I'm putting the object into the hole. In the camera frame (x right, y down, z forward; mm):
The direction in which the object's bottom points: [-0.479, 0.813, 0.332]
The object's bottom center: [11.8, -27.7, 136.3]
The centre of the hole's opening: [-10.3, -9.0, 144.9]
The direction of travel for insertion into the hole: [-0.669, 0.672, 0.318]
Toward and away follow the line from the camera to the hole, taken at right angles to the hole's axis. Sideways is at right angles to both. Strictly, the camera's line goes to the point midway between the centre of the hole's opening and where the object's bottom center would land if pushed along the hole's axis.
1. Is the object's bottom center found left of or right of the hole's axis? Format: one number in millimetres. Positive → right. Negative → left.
2.5

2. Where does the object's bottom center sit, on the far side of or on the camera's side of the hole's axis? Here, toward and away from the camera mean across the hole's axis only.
Far side

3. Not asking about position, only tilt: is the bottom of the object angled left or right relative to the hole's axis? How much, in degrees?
14 degrees right
